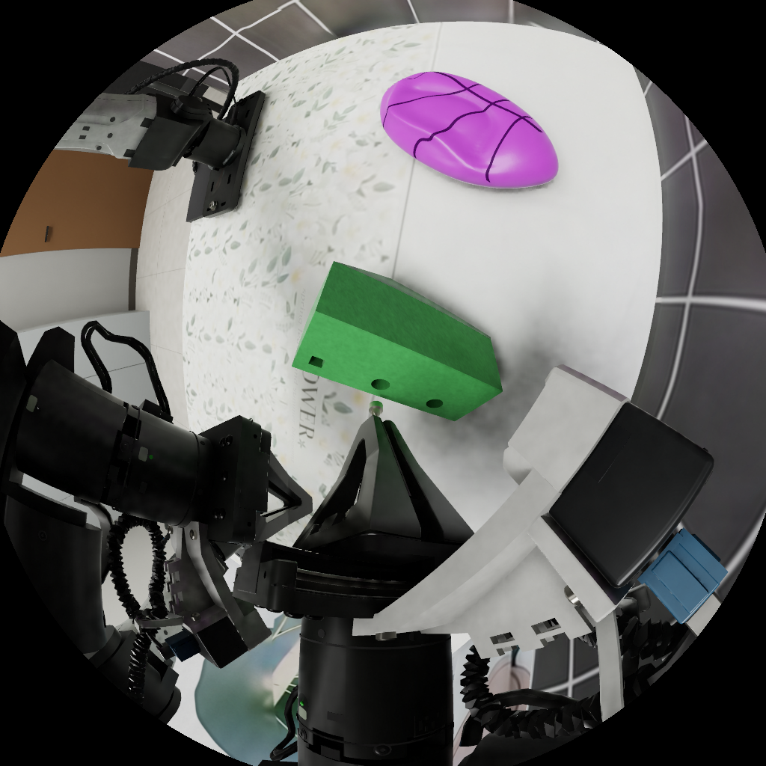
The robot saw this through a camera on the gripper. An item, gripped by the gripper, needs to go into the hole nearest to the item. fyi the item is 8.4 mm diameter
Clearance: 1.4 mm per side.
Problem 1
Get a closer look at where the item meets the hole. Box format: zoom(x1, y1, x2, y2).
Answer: zoom(320, 340, 420, 440)
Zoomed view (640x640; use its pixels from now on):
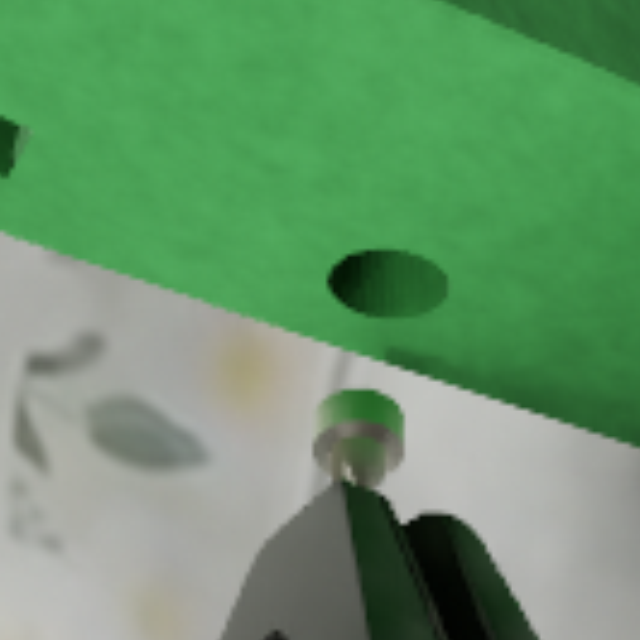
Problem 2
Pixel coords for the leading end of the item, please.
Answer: (358, 419)
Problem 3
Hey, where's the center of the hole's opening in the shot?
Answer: (388, 284)
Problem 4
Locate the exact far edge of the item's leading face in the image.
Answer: (356, 450)
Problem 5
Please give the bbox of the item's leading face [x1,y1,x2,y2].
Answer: [313, 388, 403, 449]
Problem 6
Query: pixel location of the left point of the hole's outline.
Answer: (327, 279)
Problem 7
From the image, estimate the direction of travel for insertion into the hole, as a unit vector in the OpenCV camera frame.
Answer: [0.06, -0.82, 0.57]
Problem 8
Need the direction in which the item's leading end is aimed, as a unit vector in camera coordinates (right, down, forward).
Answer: [-0.01, -0.67, 0.74]
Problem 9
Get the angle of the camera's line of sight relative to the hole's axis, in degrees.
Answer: 56
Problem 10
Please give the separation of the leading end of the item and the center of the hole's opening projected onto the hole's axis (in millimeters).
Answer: 8.9
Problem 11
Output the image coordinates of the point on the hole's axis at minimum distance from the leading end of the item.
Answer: (382, 368)
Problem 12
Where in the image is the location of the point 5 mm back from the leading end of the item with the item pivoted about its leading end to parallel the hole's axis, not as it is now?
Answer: (354, 466)
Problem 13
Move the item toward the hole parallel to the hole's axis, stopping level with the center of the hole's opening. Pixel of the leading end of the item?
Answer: (365, 338)
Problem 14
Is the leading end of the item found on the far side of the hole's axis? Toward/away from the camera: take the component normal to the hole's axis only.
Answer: yes
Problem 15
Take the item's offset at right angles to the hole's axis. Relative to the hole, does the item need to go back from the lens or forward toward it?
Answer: Forward toward the lens, 9.4 mm.
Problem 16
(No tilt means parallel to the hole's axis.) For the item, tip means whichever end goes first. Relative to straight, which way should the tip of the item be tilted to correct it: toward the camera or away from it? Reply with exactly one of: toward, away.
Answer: toward
